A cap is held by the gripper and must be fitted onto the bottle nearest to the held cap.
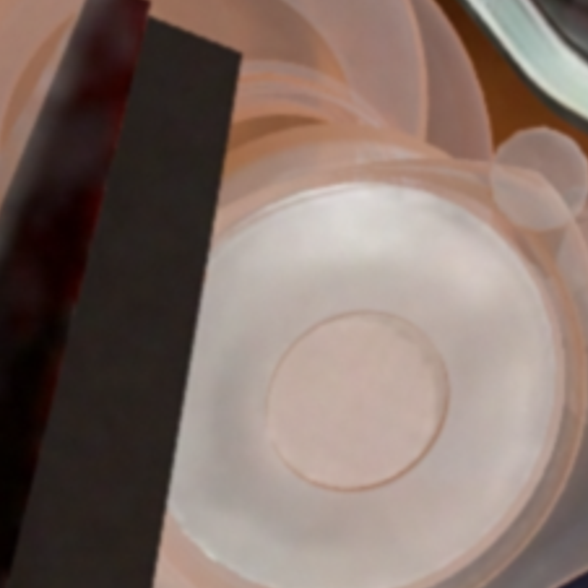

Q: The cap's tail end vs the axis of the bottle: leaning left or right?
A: Left

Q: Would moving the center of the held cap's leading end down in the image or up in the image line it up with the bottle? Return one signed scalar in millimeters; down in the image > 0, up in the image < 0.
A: 1.5

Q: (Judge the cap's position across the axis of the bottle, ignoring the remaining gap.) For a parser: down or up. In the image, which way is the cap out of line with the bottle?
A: up

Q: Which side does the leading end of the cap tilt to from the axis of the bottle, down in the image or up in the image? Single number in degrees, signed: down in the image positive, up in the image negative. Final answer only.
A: -3

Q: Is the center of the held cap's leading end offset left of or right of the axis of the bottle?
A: Left

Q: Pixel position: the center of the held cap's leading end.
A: (328, 335)

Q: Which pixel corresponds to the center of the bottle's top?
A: (272, 264)

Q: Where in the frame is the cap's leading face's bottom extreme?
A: (326, 544)

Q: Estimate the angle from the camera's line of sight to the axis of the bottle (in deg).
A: 20

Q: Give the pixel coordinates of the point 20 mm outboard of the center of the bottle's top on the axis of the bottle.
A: (318, 321)

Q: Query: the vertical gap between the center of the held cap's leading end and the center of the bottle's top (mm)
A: 28.6

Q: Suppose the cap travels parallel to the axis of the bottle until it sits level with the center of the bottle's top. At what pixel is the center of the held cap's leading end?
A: (261, 251)

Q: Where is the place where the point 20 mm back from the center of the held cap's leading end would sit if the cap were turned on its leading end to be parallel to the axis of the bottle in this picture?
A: (393, 415)
